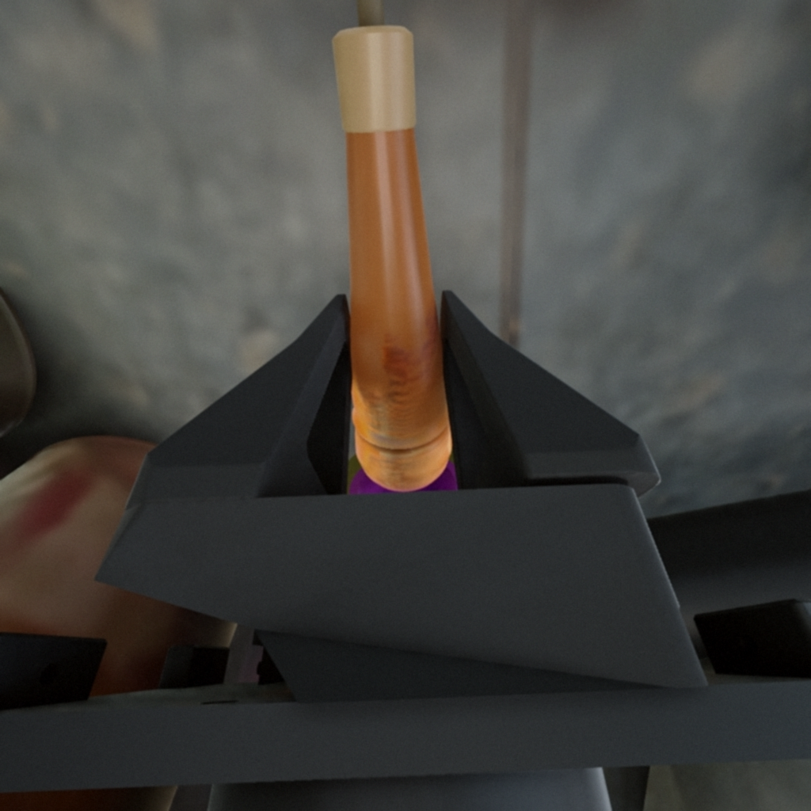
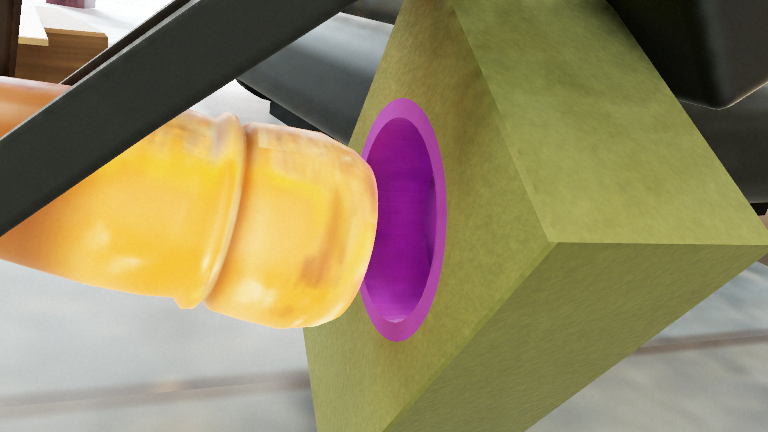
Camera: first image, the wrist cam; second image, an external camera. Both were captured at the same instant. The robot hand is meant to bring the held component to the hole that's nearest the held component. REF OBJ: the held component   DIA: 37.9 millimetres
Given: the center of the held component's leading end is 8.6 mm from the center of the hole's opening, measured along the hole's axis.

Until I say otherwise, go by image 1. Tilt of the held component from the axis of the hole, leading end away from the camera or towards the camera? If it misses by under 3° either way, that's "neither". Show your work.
If it were straight, the held component would be seen about 52° from end-on
It's seen about 41° from end-on
Its tail end leans 52 - 41 = 11° towards the camera, so its leading end points away from the camera
Final answer: away
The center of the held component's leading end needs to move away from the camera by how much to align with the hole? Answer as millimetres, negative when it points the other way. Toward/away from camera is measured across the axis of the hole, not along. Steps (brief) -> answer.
Image 1: leading end at (405, 461), hole at (406, 485)
Image 2: leading end at (347, 240), hole at (391, 219)
Let g be the gap along the axis, d the offset away from image 1's camera, and s the offset to the right in image 1
s ≈ 0.1 mm
In image 1 it looks 9.5 mm out along the axis: 0.75 g + 0.66 d = 9.5
In image 2 it looks 4.3 mm across the axis (down is positive): 0.95 d - 0.32 s = 4.3
Solving: g = 8.7 mm, d = 4.6 mm
Final answer: -4.6
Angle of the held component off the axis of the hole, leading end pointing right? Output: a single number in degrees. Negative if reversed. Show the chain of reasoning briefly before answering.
Leading end at (405, 461)
50 mm back along its center line: (397, 361)
If it were straight, that would be at (394, 348)
The difference has a component of 1.2 px right
At about 2.93 px/mm, that's 1.2 / 2.93 = 0.4 mm
Its tail end leans asin(0.4 / 50) = 0° that way
Final answer: 0
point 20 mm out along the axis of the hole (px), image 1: (403, 445)
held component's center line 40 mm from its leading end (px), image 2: (135, 194)
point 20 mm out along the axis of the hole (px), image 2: (293, 216)
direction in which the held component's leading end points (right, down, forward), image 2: [0.89, 0.21, 0.41]
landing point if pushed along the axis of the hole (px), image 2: (387, 240)
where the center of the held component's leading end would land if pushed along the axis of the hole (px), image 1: (406, 477)
